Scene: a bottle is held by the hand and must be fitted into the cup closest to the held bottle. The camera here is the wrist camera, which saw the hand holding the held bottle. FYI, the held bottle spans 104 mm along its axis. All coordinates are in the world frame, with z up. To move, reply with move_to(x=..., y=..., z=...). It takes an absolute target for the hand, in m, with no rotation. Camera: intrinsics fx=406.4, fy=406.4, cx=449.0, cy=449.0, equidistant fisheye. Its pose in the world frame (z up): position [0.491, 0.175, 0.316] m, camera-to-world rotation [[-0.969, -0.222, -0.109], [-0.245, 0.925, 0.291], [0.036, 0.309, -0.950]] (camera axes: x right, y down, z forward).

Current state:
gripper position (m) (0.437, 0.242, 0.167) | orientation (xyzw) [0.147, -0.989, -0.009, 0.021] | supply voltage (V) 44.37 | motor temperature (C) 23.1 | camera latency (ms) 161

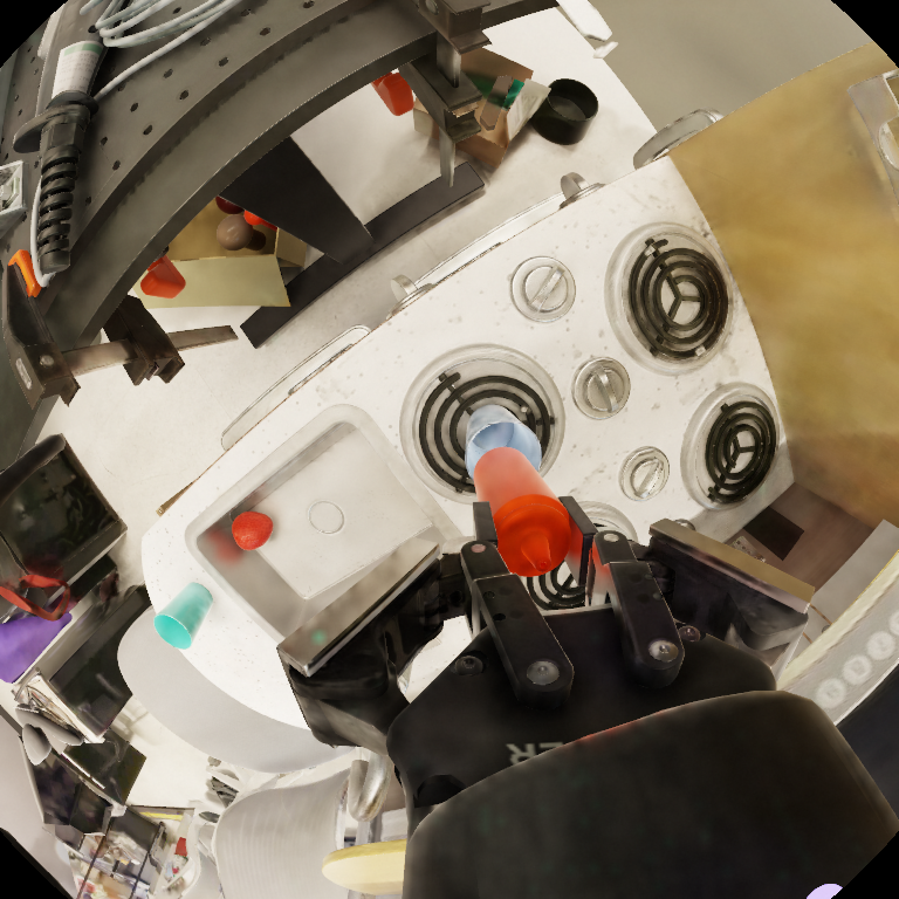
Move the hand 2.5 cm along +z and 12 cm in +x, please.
move_to(x=0.557, y=0.242, z=0.192)

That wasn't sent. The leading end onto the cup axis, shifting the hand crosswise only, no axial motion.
move_to(x=0.433, y=0.239, z=0.167)
